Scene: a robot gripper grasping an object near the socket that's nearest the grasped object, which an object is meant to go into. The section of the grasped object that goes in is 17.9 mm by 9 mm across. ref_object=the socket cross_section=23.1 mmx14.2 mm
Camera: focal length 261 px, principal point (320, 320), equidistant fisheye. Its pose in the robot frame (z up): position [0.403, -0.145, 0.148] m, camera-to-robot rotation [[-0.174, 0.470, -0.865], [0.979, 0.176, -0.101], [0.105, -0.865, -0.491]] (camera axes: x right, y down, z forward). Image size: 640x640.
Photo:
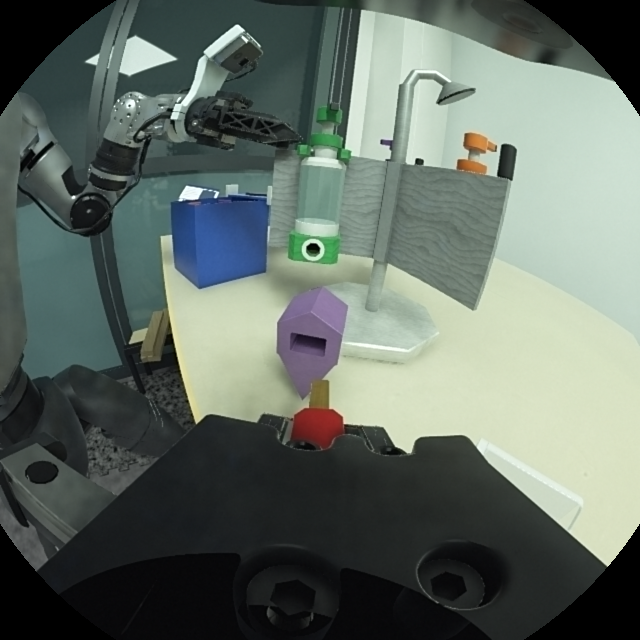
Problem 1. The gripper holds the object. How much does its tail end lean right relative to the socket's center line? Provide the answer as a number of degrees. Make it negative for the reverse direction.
5
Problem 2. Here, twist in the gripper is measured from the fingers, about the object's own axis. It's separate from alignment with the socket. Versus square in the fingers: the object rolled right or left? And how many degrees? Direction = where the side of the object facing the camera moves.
6 deg left
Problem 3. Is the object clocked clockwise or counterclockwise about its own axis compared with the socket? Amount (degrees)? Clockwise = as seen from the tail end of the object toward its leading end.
6 deg counterclockwise
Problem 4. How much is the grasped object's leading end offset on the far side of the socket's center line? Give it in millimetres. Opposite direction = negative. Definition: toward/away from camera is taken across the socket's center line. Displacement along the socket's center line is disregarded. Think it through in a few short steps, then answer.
Leading end at (320, 380), socket at (307, 344)
Gap along the axis ≈ 33.5 mm
Pushed straight in, it lands at (329, 345)
Its miss has a component of 6.3 px closer to the camera
Scale that way ≈ 1.3 px/mm
Offset = 6.3 / 1.3 = 4.8 mm
=> -4.8
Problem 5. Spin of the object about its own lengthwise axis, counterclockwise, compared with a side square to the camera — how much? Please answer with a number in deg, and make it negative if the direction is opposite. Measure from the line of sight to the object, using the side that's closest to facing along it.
1
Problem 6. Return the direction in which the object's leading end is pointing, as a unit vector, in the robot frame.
[-0.98, -0.12, -0.18]
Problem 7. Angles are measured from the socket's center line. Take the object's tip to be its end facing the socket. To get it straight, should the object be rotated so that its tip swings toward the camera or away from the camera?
Toward the camera
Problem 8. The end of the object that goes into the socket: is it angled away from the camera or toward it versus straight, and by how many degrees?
Away from the camera, 11°
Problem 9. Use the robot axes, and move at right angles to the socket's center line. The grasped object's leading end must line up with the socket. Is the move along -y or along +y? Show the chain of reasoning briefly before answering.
Move right ≈ -13.4 mm, along [0.00, 0.99, -0.15]
Move farther from the camera ≈ 4.9 mm, along [0.00, -0.15, -0.99]
y: -13.4 × 0.99 + 4.9 × -0.15 = -14.0 mm
=> -y
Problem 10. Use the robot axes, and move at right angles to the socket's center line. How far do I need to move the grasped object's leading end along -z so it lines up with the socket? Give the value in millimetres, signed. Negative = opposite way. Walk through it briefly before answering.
Move right ≈ -13.4 mm, along [0.00, 0.99, -0.15]
Move farther from the camera ≈ 4.9 mm, along [0.00, -0.15, -0.99]
z: -13.4 × -0.15 + 4.9 × -0.99 = -2.8 mm
=> 2.8
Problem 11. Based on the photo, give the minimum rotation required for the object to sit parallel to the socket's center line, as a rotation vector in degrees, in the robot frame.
[0, 10, -7]
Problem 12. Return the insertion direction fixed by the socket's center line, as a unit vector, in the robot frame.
[-1.00, 0.00, 0.00]
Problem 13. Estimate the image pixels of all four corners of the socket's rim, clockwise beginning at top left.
(290, 332), (326, 338), (324, 357), (289, 350)
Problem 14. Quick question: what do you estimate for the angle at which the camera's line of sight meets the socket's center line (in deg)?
36
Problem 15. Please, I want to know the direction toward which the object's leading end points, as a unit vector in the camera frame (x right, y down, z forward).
[0.03, -0.32, 0.95]
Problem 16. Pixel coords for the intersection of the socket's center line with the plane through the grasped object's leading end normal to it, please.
(294, 379)
